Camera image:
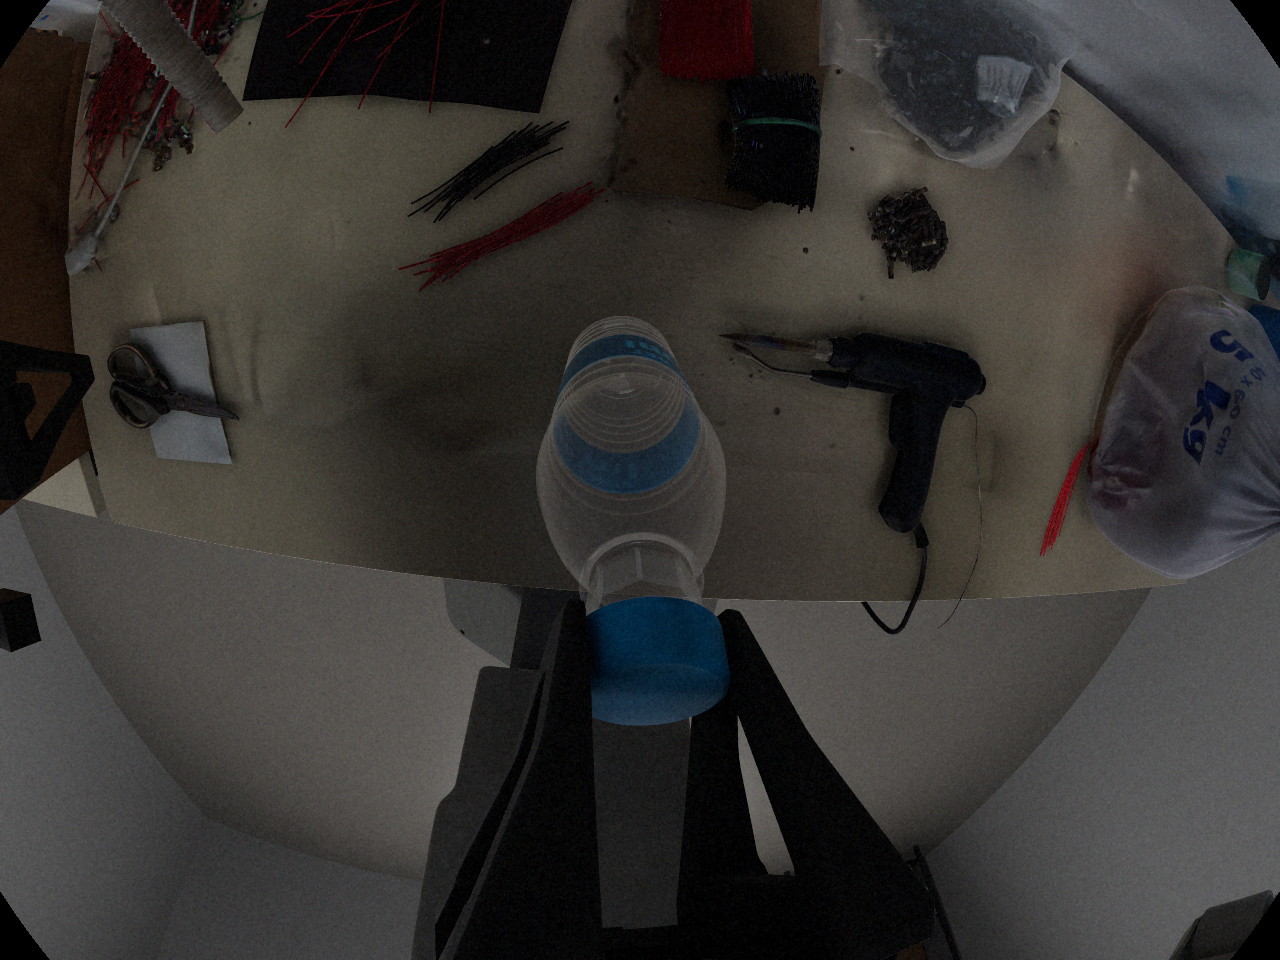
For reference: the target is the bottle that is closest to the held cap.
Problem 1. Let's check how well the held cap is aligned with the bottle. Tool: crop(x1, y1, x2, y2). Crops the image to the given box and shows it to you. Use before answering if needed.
crop(480, 510, 730, 760)
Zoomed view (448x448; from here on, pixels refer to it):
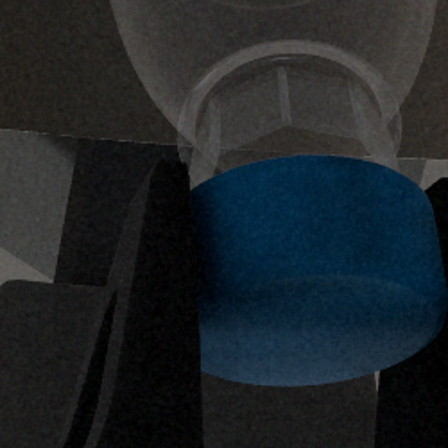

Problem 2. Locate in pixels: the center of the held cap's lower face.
(298, 232)

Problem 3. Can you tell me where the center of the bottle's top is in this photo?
(296, 198)

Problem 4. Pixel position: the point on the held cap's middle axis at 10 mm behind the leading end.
(305, 304)

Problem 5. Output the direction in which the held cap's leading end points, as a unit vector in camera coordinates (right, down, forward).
[-0.07, -0.65, 0.75]

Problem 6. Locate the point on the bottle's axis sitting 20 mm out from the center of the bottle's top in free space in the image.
(308, 319)

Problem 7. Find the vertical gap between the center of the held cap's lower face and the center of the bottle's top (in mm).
6.8 mm

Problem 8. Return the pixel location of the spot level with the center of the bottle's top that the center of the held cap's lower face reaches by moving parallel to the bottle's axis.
(295, 194)

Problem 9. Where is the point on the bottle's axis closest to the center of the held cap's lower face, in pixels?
(300, 236)

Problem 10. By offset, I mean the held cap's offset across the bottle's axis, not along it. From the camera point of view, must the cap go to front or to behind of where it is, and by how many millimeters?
To behind, 0.8 mm

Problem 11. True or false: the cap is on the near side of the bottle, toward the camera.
True

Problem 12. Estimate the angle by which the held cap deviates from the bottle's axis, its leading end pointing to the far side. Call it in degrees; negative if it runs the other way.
-13

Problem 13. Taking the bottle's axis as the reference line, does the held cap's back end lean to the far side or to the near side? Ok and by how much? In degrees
far side, 13°
